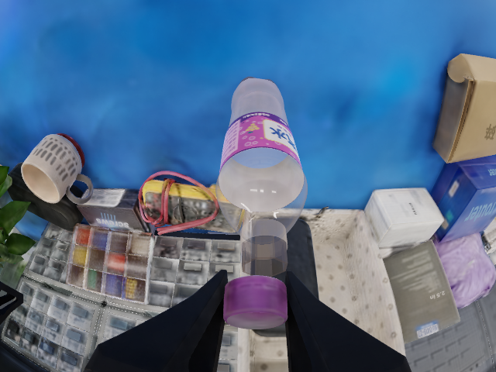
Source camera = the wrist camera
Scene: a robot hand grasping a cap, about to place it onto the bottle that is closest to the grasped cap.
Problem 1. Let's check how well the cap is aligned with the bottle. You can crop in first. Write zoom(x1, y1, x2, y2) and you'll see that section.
zoom(210, 252, 330, 372)
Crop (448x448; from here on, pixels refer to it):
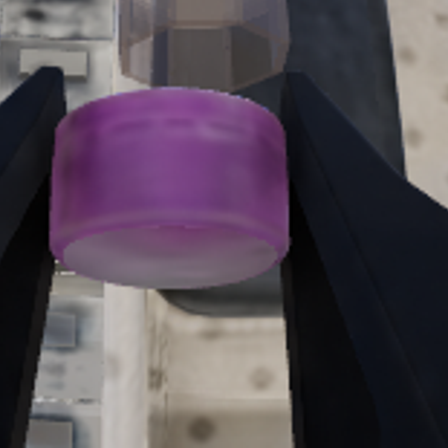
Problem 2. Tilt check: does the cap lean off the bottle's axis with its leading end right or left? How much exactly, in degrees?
0°
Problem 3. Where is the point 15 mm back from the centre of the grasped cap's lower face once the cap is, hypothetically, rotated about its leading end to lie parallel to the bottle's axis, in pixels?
(170, 249)
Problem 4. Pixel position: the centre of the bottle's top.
(203, 60)
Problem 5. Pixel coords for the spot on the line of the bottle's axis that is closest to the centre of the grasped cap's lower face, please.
(205, 140)
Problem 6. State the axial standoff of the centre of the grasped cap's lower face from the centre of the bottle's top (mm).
12 mm
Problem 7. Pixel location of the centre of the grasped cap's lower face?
(169, 141)
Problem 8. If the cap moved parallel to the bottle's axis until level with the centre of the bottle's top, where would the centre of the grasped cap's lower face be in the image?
(169, 61)
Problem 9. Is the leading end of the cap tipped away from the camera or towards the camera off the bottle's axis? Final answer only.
away
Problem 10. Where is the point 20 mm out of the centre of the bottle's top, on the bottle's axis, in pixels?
(207, 196)
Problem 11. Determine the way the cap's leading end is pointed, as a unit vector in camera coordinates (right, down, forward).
[0.02, -0.62, 0.79]
